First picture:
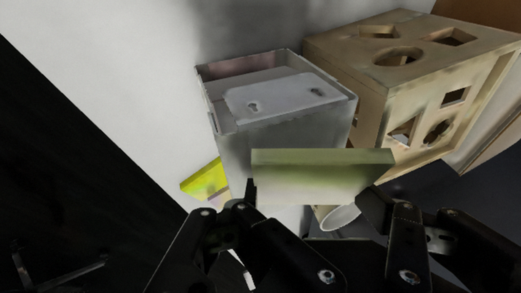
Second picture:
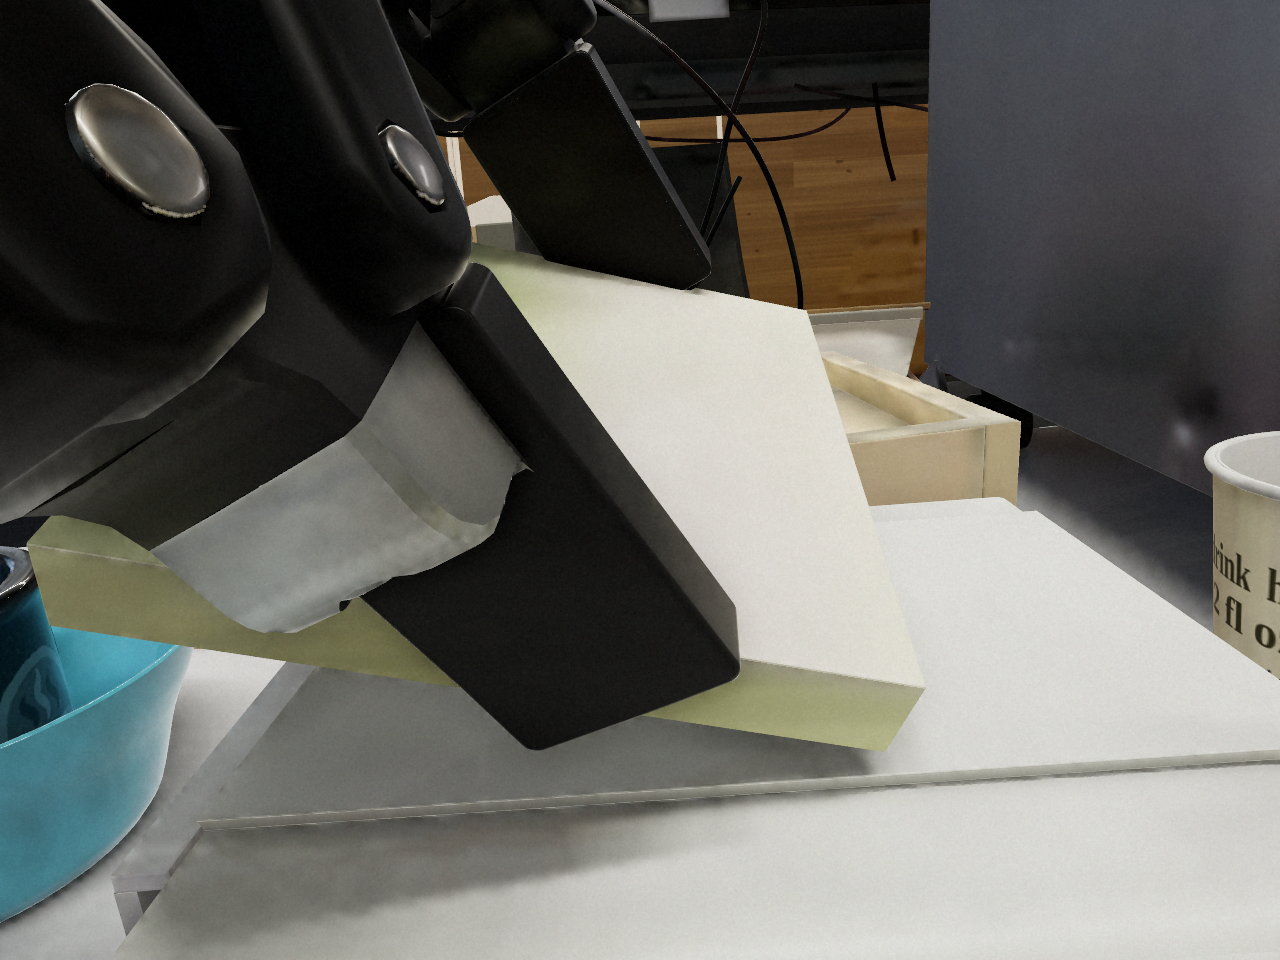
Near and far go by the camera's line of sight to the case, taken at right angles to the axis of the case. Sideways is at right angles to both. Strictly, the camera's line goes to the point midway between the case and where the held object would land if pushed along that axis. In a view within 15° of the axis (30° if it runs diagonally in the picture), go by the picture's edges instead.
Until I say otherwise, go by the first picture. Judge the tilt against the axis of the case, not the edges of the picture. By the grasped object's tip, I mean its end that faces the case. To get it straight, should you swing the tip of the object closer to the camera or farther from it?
farther
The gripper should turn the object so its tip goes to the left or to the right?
So the tip goes to the left.
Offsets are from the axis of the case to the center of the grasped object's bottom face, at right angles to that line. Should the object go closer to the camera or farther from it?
Farther
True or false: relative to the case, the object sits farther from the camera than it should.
False
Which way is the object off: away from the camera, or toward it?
toward
